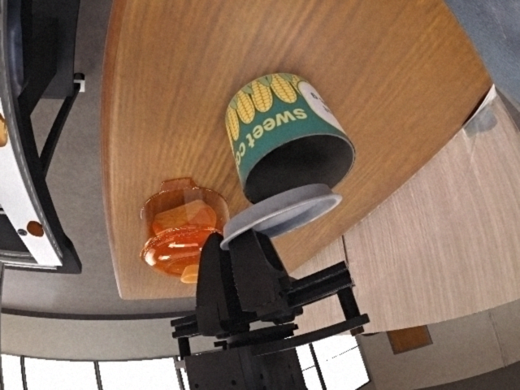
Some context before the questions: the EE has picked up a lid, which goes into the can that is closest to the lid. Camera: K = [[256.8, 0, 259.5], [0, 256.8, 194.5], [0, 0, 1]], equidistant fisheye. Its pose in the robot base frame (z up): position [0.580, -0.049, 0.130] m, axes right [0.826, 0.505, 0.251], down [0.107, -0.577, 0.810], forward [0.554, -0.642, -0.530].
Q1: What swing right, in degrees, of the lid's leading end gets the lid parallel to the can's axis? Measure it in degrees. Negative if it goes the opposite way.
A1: 3

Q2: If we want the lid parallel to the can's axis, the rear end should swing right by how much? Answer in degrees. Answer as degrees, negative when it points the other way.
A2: -3

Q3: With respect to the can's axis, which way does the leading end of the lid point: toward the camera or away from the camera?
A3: toward

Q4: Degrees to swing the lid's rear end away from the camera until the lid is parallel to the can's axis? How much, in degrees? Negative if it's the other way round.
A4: -15

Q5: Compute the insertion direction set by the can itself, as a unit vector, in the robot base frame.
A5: [0.00, 0.00, -1.00]

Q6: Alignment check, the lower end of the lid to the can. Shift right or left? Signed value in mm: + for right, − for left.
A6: 18.8

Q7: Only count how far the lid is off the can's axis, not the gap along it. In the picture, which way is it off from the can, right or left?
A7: left

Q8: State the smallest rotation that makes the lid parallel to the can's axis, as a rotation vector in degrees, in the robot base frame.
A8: [-8, -13, 0]

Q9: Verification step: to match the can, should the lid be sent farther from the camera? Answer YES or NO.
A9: NO

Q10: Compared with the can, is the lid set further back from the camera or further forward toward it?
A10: Further back

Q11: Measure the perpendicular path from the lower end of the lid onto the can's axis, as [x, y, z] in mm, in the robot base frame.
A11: [11.4, 15.1, 0.0]

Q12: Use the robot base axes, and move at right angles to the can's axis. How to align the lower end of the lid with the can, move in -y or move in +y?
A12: +y

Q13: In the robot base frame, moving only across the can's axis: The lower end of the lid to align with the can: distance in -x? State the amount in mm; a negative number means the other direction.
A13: -11.4
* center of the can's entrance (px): (301, 176)
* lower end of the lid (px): (276, 211)
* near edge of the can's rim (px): (290, 139)
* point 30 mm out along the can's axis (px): (321, 224)
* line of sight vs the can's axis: 57 degrees
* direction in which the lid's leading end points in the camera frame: [-0.36, -0.88, 0.30]
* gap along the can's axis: 13.7 mm
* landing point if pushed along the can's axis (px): (269, 190)
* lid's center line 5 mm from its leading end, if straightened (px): (279, 219)
